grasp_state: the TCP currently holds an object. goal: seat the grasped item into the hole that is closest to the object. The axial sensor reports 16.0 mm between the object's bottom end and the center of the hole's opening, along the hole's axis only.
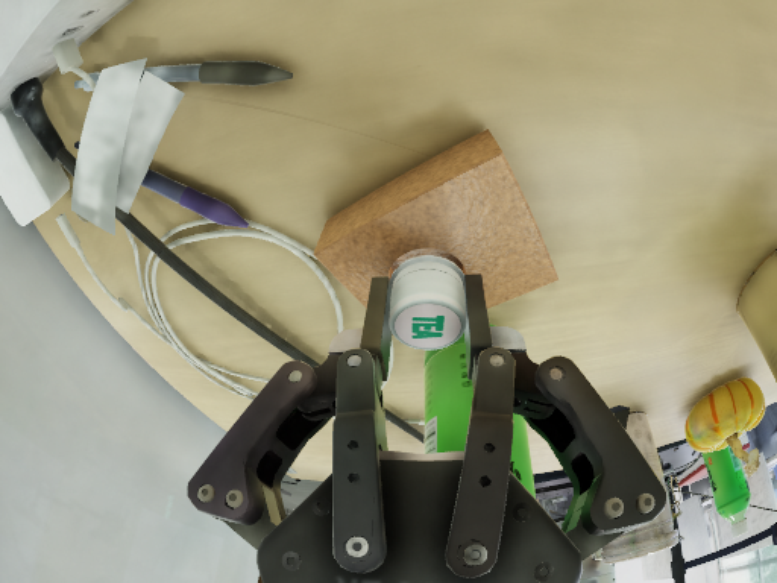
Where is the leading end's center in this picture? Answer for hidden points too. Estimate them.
(427, 286)
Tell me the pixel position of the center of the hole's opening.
(427, 280)
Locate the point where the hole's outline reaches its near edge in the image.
(426, 248)
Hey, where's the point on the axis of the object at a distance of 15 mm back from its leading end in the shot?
(428, 311)
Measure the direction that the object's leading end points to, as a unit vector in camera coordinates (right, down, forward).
[0.08, -0.67, 0.73]
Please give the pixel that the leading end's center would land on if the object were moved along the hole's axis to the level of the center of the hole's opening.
(427, 262)
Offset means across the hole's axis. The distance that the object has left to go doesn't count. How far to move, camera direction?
10.8 mm away from the camera.
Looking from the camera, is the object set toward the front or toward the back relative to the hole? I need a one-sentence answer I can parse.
It is set toward the front.
